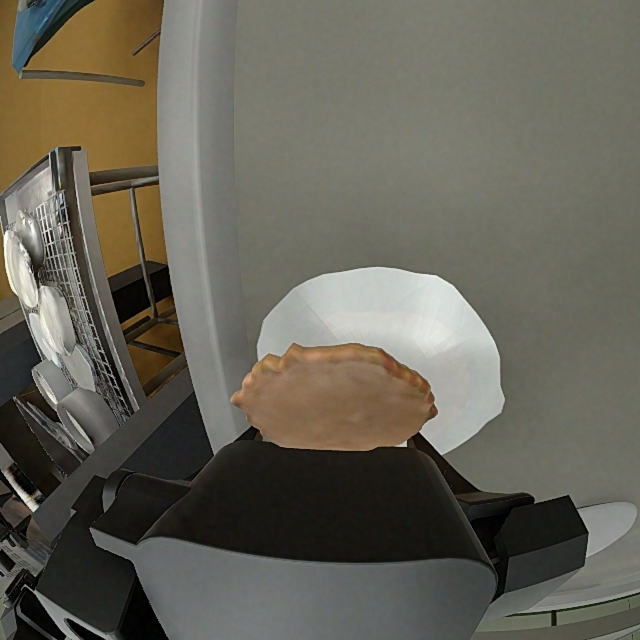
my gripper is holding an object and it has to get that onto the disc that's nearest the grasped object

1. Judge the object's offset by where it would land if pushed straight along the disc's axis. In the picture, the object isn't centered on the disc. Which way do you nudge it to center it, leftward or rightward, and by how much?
Rightward, 17 mm
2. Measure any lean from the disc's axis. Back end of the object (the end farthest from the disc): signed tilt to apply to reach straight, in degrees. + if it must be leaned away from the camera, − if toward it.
-14°
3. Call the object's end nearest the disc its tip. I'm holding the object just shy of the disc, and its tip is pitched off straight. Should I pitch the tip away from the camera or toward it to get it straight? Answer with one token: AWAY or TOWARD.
AWAY
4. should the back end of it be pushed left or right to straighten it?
left
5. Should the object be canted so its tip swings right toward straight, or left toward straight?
Right
